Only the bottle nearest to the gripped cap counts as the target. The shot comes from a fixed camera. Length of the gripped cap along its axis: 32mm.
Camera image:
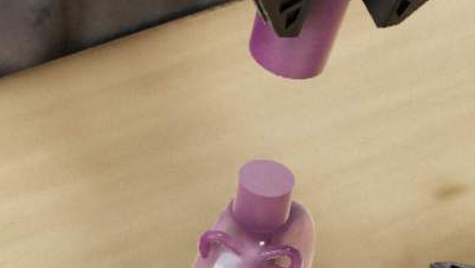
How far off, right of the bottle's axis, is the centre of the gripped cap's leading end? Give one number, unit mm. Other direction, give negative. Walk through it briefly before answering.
Bottom at (287, 55), bottle at (266, 177)
Gap along the axis ≈ 31.4 mm
Pushed straight on, it lands at (264, 182)
Its miss has a component of 0.9 px left
Scale that way ≈ 5.01 px/mm
Offset = 0.9 / 5.01 = 0.2 mm
Final answer: -0.2

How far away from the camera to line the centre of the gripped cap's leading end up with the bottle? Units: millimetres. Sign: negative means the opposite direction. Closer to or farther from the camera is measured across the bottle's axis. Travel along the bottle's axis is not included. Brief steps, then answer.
Bottom at (287, 55), bottle at (266, 177)
Gap along the axis ≈ 31.4 mm
Pushed straight on, it lands at (264, 182)
Its miss has a component of 5.1 px towards the camera
Scale that way ≈ 3.19 px/mm
Offset = 5.1 / 3.19 = 1.6 mm
Final answer: 1.6

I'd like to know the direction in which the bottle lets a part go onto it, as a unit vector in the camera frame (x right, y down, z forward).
[-0.17, 0.74, 0.66]
